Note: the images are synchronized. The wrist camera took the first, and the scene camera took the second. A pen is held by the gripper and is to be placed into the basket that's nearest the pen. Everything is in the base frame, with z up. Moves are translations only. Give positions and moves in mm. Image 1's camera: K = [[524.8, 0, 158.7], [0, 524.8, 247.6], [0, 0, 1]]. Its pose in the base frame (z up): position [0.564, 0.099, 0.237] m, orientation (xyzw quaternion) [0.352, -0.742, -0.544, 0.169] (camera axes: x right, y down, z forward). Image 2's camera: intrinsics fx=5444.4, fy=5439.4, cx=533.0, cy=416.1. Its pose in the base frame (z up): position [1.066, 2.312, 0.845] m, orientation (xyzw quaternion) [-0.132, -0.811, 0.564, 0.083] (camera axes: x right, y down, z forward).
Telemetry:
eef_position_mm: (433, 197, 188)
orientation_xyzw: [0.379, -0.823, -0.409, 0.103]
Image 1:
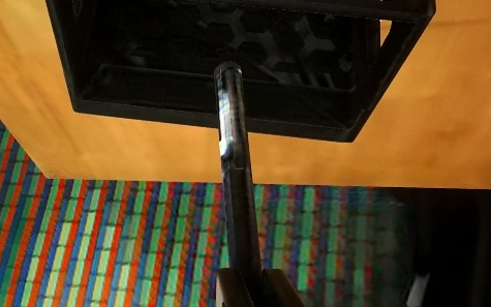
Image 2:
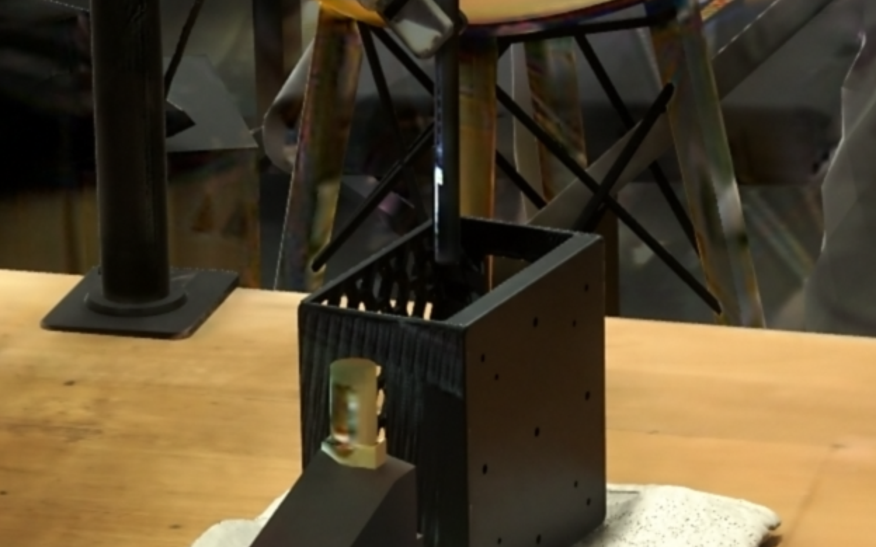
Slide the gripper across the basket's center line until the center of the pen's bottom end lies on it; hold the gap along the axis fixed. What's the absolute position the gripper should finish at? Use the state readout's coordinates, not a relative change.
(435, 199, 188)
